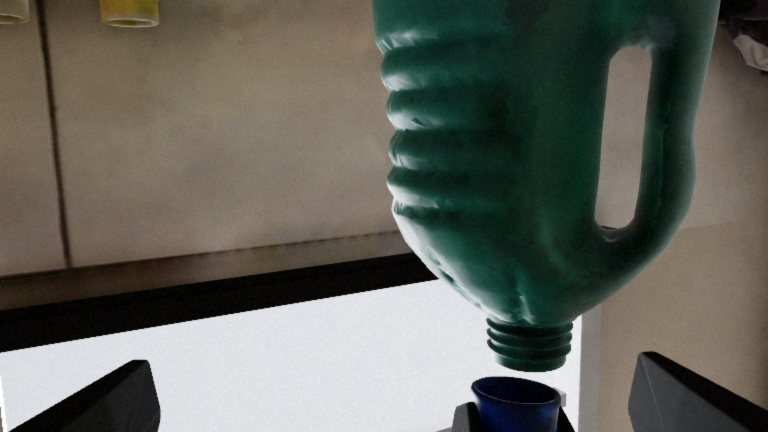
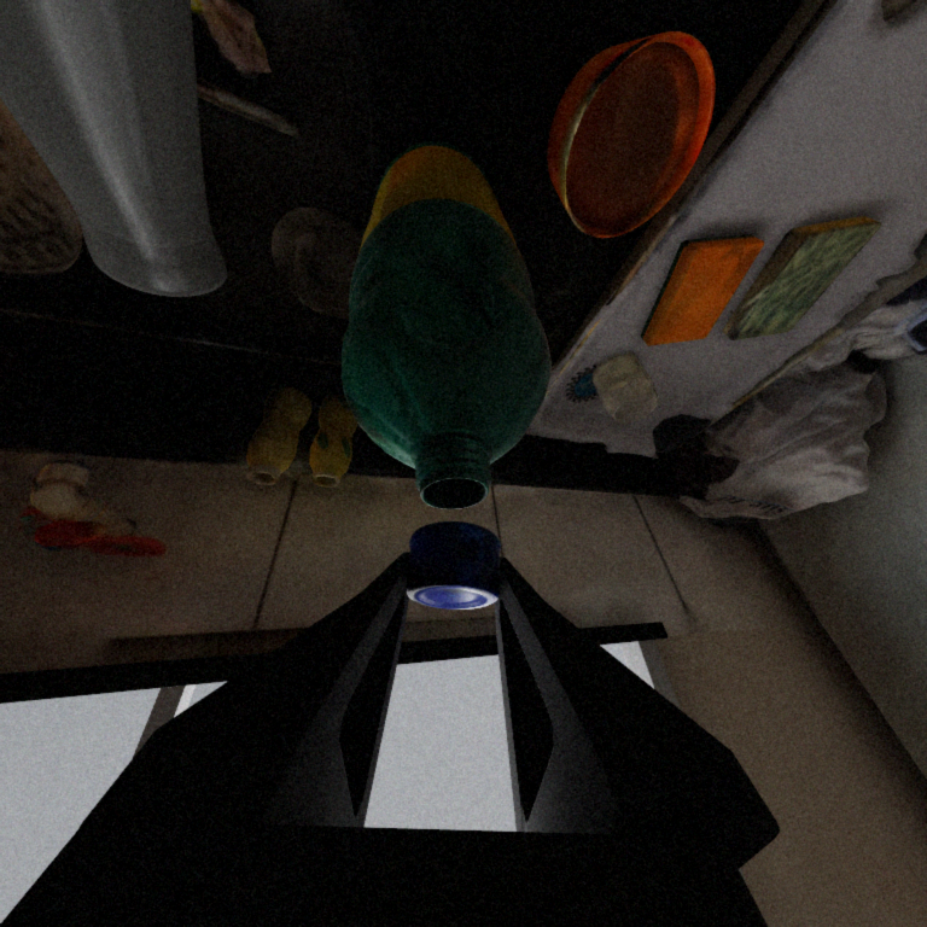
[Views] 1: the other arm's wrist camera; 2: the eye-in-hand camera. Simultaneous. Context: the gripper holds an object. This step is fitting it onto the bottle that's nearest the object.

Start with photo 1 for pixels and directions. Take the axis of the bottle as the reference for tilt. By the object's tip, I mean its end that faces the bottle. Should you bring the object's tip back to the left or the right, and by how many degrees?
The left, 3.2°
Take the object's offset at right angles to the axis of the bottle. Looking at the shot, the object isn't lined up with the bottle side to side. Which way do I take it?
Right
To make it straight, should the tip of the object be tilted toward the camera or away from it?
The tip should be tilted 7.6° toward the camera.
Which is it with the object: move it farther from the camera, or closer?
Move it closer to the camera, 7 mm.
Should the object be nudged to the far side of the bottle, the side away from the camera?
No
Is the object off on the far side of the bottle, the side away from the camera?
Yes
